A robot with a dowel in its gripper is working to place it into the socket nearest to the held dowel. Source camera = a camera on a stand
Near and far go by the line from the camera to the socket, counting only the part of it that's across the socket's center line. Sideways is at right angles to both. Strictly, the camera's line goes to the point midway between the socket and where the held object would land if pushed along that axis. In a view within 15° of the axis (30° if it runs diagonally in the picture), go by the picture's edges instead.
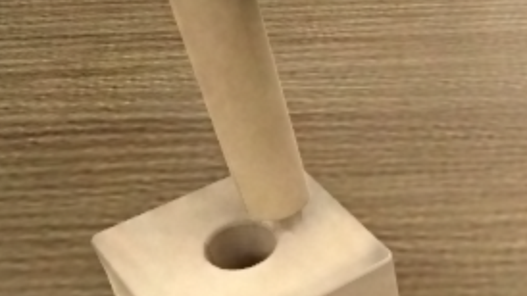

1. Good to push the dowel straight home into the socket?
Not yet. Move the dowel 6 mm left and 4 mm closer to the camera. Then slide it straight in.
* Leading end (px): (276, 199)
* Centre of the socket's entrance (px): (240, 243)
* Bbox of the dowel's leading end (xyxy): [242, 177, 310, 222]
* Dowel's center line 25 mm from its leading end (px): (229, 48)
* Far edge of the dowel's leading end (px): (269, 179)
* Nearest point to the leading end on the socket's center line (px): (236, 231)
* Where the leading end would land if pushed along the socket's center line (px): (279, 211)
